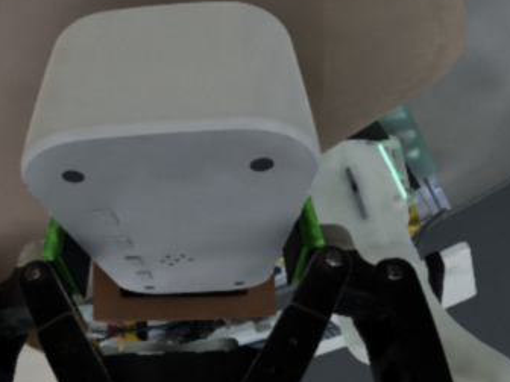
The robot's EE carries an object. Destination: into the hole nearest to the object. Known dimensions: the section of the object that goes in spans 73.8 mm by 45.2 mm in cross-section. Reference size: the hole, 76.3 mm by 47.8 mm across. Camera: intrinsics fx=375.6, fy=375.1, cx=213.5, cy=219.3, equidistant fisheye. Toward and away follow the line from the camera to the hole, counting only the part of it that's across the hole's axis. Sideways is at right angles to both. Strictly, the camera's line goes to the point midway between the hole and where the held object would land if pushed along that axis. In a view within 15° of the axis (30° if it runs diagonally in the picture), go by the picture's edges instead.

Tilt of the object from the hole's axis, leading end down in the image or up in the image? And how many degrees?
18° down
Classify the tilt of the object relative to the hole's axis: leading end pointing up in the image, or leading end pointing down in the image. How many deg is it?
18° down
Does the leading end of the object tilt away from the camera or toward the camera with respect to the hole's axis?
Away
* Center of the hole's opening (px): (185, 256)
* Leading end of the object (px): (194, 252)
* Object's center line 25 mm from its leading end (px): (191, 235)
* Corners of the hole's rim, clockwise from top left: (120, 214), (244, 219), (248, 295), (120, 297)
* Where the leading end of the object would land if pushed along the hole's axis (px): (187, 256)
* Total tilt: 21°
